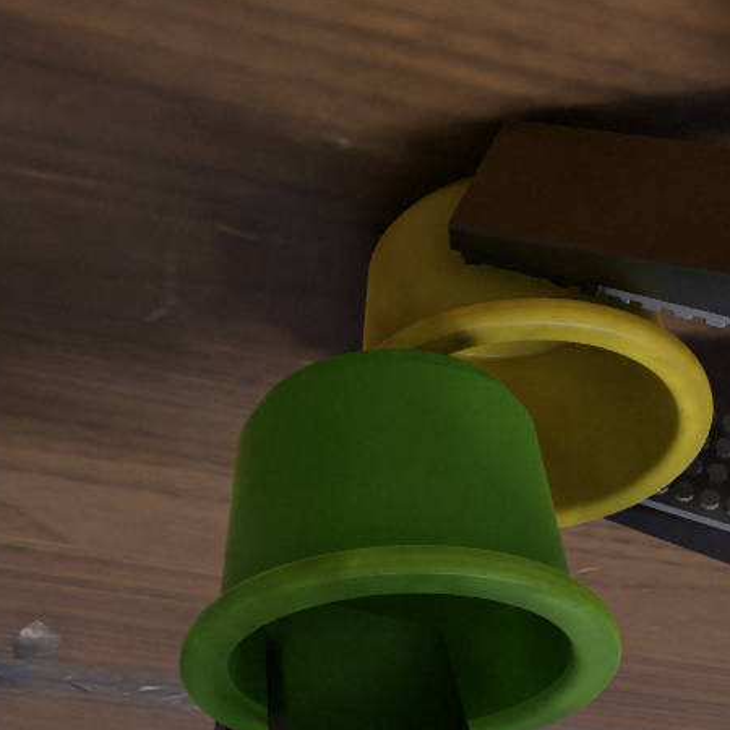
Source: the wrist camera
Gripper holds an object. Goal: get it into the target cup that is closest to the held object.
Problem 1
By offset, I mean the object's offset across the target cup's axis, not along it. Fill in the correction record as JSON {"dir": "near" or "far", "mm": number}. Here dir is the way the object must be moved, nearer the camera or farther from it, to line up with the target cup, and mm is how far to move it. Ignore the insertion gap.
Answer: {"dir": "far", "mm": 13.1}
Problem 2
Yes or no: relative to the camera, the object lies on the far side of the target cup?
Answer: No
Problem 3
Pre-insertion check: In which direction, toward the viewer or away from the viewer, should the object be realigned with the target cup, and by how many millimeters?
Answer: Away from the viewer, 13.1 mm
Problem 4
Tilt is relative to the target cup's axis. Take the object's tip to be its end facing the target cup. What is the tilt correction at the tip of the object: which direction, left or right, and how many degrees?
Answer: Right, 2°
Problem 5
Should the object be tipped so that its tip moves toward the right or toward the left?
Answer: Its tip should move toward the right.
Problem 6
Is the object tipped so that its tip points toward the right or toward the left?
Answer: Its tip points toward the left.
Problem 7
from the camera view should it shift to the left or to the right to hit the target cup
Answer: to the right
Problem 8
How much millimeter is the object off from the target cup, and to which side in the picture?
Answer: 18.7 mm to the left
